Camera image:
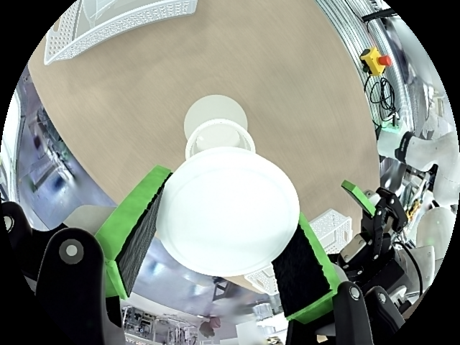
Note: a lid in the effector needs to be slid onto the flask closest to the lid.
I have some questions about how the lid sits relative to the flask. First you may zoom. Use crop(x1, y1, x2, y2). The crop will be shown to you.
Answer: crop(110, 60, 320, 270)
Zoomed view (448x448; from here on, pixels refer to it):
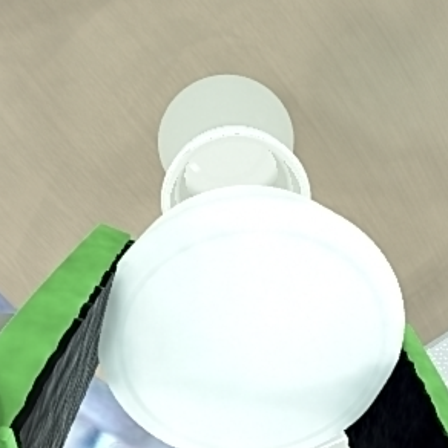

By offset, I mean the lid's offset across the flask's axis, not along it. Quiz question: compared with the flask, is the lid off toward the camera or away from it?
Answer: Away from it

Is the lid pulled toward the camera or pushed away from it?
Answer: pushed
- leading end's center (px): (247, 314)
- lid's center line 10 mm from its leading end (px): (251, 338)
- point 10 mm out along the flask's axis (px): (237, 219)
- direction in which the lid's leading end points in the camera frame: [-0.10, -0.25, 0.96]

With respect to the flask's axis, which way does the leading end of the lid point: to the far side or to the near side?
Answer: far side
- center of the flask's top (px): (235, 207)
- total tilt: 9 degrees
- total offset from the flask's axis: 10.4 mm
